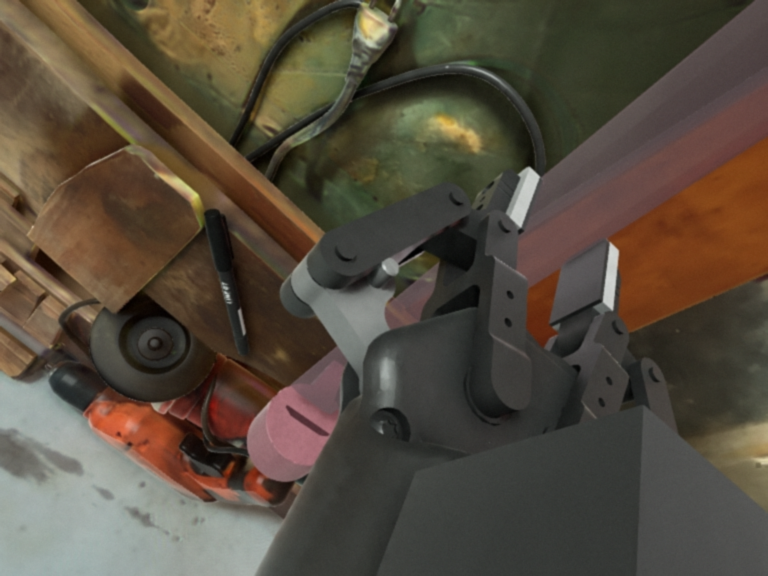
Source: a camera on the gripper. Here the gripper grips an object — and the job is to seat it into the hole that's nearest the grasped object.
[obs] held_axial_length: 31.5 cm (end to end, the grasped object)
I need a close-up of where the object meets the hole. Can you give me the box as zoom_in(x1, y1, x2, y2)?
zoom_in(240, 340, 370, 470)
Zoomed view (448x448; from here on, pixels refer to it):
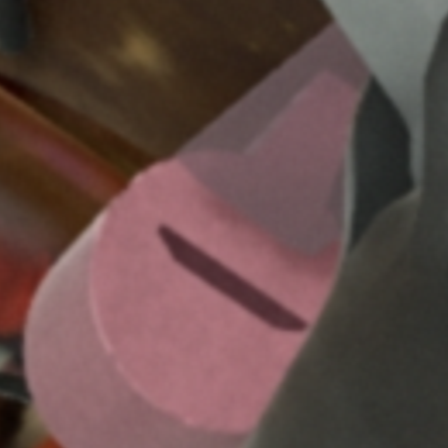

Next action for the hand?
Swing the object's rear end 3° to the left and 2° toward the top of the picture, pivoting on its leading end. Move the object 7 mm to the right and 8 mm toward the bottom of the picture. Then push it straight in.

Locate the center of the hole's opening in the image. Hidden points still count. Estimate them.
(230, 284)

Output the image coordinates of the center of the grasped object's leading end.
(242, 207)

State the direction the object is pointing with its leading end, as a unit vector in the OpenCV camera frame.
[-0.54, 0.47, 0.70]

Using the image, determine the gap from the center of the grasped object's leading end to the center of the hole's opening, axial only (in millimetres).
21 mm

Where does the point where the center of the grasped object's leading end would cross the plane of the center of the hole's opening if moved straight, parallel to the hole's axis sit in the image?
(204, 243)

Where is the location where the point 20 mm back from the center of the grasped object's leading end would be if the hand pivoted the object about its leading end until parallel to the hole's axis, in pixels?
(281, 170)
